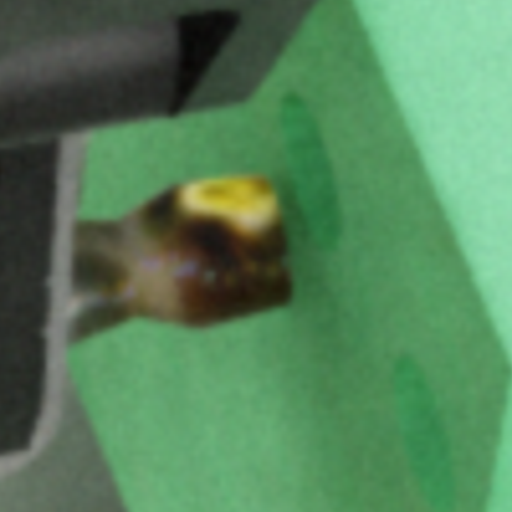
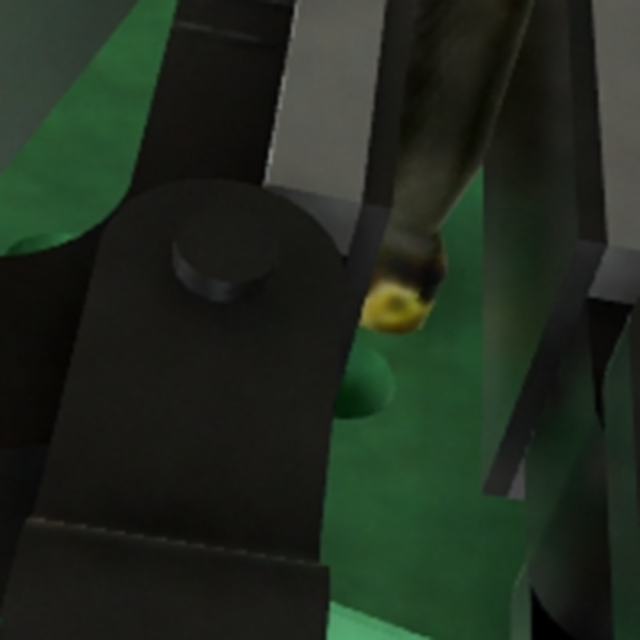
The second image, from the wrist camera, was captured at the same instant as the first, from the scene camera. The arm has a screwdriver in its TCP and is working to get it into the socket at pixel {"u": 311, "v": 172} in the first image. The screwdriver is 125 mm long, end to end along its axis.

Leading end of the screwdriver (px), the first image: (285, 237)
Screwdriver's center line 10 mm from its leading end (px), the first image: (134, 266)
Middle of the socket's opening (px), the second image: (326, 371)
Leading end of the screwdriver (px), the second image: (372, 304)
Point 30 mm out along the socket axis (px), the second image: (408, 60)
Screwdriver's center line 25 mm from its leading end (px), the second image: (441, 63)
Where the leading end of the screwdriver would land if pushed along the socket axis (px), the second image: (371, 309)
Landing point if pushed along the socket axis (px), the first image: (292, 235)
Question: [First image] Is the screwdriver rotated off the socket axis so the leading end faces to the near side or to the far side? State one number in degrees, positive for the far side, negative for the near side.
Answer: 1
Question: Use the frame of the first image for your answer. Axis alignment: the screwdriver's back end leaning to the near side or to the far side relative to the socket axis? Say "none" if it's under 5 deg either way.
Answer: none
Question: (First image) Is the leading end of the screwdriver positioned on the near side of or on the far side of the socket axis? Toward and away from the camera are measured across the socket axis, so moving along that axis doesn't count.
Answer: Far side
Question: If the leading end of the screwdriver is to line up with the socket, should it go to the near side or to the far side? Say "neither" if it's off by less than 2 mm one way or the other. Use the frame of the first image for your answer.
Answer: Near side
